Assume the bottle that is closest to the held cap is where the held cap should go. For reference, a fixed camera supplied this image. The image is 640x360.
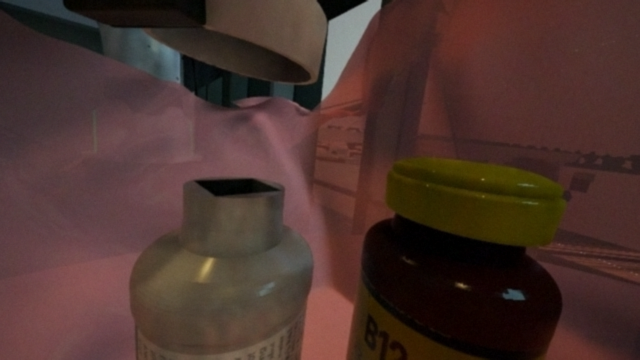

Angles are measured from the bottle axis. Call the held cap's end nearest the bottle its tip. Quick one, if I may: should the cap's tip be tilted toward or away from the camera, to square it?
Toward
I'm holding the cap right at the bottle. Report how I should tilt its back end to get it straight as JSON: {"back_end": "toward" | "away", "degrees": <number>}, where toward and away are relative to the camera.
{"back_end": "away", "degrees": 4.0}
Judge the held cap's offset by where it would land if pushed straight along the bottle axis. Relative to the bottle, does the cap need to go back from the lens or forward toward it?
Back from the lens, 12.2 mm.
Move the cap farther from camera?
Yes
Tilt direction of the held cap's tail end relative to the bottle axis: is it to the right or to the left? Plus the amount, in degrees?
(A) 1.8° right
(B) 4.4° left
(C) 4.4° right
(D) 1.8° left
C
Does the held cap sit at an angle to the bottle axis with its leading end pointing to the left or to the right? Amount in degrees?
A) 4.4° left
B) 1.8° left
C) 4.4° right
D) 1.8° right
A
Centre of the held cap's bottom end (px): (240, 61)
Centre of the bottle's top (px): (237, 185)
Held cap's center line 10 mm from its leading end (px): (246, 16)
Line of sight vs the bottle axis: 77.2°
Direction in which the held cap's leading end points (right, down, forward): [-0.20, 0.96, 0.21]
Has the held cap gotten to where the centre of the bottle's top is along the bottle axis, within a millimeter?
No
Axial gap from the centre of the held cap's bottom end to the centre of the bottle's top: 34.4 mm
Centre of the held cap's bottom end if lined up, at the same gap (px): (243, 73)
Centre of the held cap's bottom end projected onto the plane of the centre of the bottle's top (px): (234, 195)
